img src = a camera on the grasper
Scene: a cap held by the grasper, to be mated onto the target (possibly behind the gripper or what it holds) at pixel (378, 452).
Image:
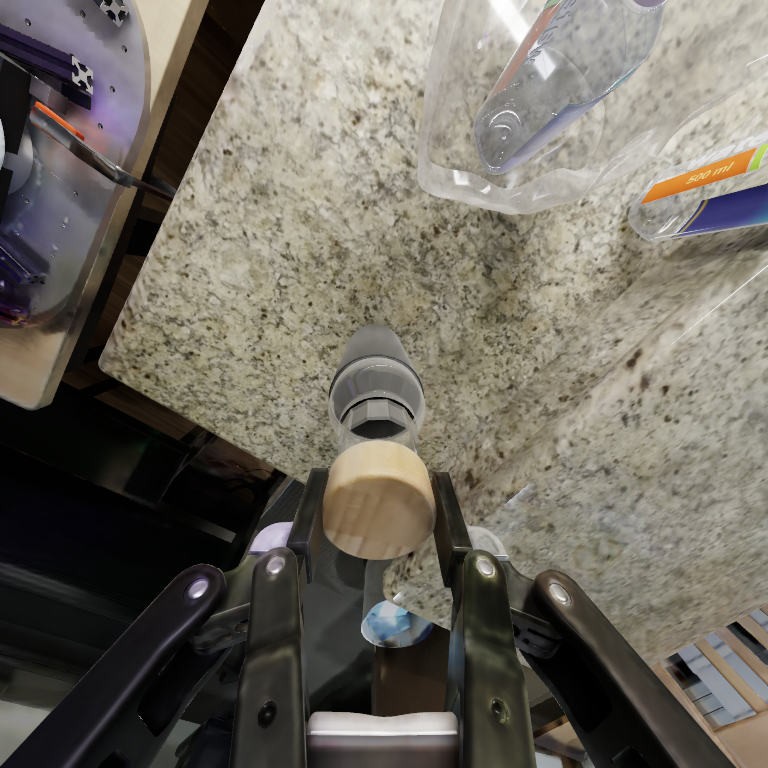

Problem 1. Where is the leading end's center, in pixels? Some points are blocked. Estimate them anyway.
[378, 481]
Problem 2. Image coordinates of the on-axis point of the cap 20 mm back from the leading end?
[378, 515]
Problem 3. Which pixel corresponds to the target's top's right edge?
[420, 451]
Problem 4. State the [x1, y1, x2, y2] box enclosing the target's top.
[337, 416, 419, 485]
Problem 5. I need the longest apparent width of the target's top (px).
82 px
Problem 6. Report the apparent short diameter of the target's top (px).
69 px
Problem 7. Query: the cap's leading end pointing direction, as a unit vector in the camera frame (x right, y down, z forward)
[-0.02, -0.37, 0.93]
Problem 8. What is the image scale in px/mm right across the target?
1.9
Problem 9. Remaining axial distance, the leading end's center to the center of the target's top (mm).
9.3 mm
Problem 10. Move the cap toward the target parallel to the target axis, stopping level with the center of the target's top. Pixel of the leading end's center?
[378, 469]
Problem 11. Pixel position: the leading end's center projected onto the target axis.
[379, 464]
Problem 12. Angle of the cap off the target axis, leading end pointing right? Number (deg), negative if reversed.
1
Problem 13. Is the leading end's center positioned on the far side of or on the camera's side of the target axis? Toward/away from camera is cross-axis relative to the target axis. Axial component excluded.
Far side
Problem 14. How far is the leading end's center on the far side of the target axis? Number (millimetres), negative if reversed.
10.3
